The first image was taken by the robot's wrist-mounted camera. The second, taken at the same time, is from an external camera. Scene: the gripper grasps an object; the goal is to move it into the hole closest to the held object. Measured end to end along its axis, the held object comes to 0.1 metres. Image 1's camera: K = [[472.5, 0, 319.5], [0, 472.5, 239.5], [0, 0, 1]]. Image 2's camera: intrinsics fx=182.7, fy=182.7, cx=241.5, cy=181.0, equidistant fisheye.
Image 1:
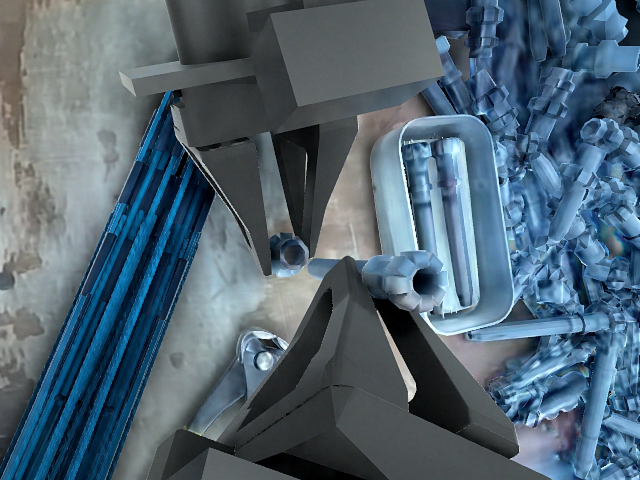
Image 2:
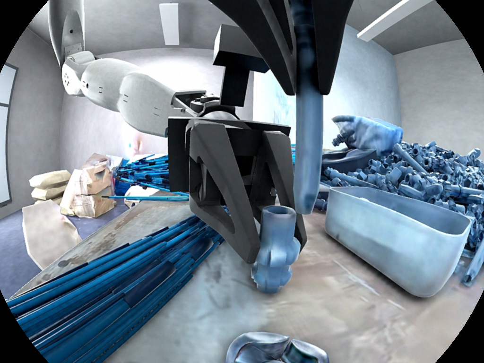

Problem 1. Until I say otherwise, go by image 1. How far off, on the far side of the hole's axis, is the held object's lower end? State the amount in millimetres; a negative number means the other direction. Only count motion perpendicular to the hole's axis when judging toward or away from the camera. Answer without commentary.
+9.0
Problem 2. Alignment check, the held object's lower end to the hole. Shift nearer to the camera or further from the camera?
Nearer
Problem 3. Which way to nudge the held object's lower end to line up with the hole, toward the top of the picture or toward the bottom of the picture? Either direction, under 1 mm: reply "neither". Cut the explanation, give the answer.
Up
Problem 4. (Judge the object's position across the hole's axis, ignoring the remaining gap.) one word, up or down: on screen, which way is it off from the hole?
down
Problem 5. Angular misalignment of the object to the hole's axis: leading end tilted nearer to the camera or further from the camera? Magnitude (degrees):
0°
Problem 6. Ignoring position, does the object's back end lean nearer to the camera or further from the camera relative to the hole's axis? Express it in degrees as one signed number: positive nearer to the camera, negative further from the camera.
0
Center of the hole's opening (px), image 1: [294, 254]
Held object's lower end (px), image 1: [313, 267]
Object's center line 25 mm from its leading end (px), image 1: [331, 269]
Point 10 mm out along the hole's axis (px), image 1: [300, 254]
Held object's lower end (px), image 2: [303, 211]
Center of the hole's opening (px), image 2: [279, 210]
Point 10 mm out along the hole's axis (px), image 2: [280, 187]
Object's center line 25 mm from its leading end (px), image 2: [308, 149]
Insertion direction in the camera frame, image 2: [-0.03, 0.99, 0.16]
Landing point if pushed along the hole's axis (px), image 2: [303, 214]
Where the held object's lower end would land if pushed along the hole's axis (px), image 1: [312, 267]
